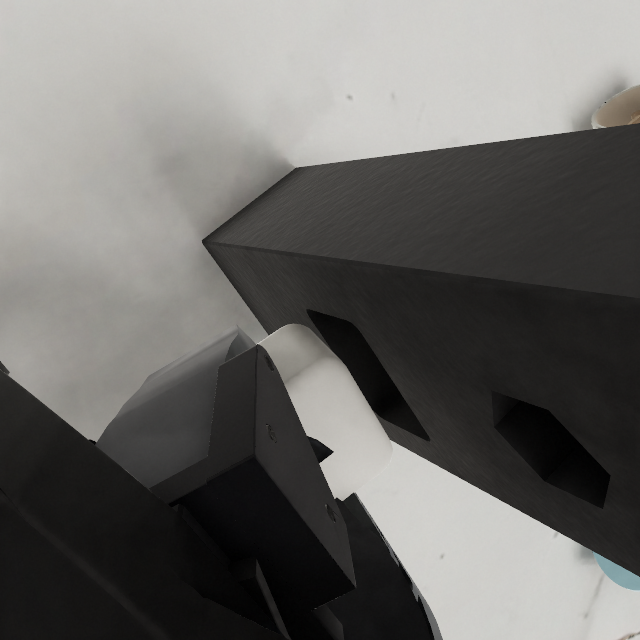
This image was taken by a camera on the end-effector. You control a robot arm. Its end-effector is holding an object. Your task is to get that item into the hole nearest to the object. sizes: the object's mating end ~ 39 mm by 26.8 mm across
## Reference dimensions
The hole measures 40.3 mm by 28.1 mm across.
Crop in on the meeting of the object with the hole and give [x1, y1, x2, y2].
[240, 220, 510, 490]
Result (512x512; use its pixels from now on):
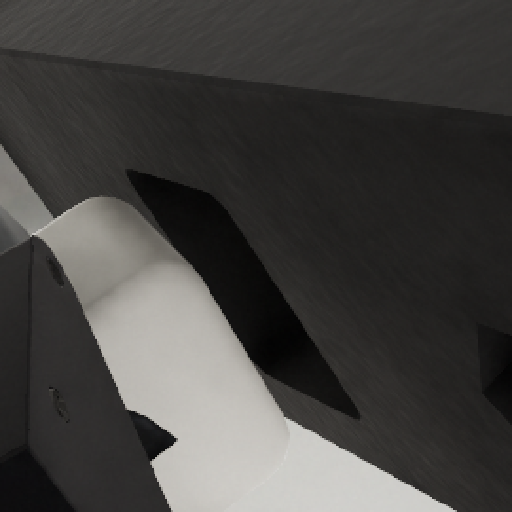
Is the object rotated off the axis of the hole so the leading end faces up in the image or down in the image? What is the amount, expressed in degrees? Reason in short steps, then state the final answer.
Leading end at [210, 313]
10 mm back along its center line: [150, 356]
If it were straight, that would be at [156, 363]
The difference has a component of 8.8 px up in the image
At about 7.54 px/mm, that's 8.8 / 7.54 = 1.2 mm
Its back end leans asin(1.2 / 10) = 7° that way, so its leading end points down in the image
Answer: 7 degrees down
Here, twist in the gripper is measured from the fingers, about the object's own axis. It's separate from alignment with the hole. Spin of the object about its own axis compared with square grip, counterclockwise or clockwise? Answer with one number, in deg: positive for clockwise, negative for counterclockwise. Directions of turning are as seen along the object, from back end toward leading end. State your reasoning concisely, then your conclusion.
Across its leading end, its midline runs from [155, 221] to [261, 397]
Square in the fingers, that would run from [149, 215] to [267, 404]
So it's rolled about 7° clockwise
Answer: 7
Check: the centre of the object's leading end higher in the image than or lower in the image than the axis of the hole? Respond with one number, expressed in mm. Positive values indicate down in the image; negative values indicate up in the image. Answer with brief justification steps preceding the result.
Leading end at [210, 313], hole at [240, 292]
Gap along the axis ≈ 5.2 mm
Pushed straight in, it lands at [238, 288]
Its miss has a component of 4.4 px up in the image
Scale that way ≈ 7.39 px/mm
Offset = 4.4 / 7.39 = 0.6 mm
Answer: -0.6
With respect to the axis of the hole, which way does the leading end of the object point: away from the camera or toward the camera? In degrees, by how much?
8 degrees toward
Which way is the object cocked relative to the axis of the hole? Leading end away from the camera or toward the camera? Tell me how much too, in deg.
8 degrees toward
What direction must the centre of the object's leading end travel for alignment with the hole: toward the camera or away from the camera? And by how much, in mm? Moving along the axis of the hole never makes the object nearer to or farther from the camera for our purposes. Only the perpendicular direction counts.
0.6 mm away
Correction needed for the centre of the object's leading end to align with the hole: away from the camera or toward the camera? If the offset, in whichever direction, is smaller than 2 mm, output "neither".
neither
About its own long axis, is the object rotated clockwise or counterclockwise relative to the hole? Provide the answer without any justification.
Clockwise
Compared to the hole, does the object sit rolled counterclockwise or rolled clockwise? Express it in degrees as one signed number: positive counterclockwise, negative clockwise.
-8
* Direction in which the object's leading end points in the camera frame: [0.81, -0.57, 0.12]
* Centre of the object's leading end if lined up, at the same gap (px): [213, 317]
